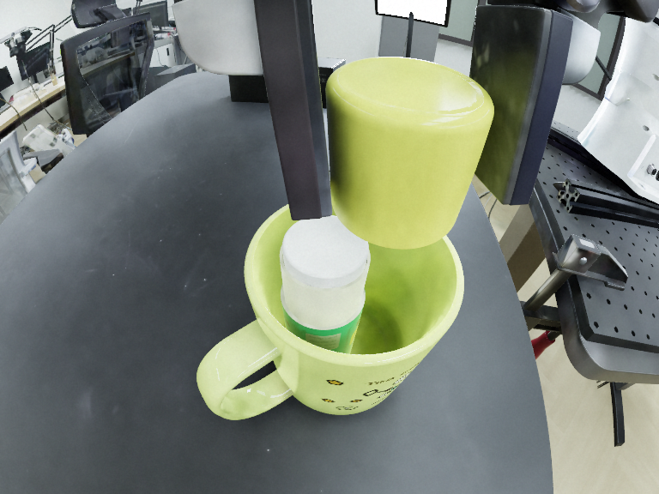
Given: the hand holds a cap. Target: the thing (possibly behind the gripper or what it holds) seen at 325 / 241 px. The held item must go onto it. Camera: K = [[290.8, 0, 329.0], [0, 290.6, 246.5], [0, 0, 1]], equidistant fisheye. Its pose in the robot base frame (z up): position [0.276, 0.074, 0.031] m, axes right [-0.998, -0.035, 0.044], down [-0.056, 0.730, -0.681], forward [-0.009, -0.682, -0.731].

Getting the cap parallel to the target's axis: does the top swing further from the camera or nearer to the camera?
further

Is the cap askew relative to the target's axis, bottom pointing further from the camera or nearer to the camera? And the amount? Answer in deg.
further, 8.5°

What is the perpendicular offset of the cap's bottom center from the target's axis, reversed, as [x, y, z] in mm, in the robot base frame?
[16.0, -2.0, 0.0]

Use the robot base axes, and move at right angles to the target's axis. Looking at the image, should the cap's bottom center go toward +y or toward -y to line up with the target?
-y

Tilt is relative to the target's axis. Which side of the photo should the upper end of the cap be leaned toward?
The right.

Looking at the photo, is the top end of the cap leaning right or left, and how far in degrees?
Left, 3.9°

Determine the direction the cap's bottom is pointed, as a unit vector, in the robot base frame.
[-0.09, -0.14, -0.99]

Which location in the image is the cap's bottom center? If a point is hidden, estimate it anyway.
(395, 196)

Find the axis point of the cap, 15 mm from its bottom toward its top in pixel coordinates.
(403, 145)

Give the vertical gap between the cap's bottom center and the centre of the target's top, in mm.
18.8 mm

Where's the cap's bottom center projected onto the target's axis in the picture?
(328, 187)

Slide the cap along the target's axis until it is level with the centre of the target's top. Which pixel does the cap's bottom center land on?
(382, 250)
